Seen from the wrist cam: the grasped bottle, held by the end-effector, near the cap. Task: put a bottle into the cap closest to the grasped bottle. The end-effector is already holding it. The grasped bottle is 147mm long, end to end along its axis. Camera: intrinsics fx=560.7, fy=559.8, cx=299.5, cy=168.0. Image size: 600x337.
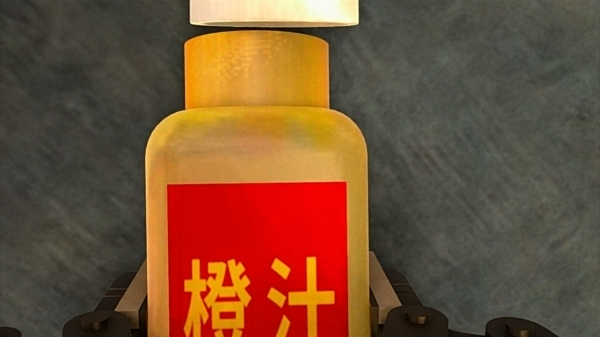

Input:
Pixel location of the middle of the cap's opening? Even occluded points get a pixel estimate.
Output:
(274, 24)
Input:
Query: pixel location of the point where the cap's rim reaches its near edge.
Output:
(276, 21)
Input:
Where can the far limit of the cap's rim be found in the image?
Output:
(273, 26)
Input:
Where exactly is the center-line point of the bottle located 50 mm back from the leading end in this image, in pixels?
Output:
(260, 250)
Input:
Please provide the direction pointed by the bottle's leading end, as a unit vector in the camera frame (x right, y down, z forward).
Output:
[-0.01, -1.00, -0.01]
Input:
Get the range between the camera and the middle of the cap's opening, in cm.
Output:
13.7 cm
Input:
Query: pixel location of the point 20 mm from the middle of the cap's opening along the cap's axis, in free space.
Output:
(275, 108)
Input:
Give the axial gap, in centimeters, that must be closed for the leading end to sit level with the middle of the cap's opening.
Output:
0.53 cm
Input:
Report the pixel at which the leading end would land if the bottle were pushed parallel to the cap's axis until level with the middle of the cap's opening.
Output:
(256, 24)
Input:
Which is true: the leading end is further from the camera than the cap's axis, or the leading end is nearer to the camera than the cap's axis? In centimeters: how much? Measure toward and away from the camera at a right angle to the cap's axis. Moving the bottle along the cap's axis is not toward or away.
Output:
Unclear from this view: somewhere between 1.00 cm nearer and 1.50 cm further. A closer look or another angle would help.
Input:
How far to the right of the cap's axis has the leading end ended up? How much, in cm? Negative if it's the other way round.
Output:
-0.43
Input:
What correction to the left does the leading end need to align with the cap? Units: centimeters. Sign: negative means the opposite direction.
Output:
-0.43
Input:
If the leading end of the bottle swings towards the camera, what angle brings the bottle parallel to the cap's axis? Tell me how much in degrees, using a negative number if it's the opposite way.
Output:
+12
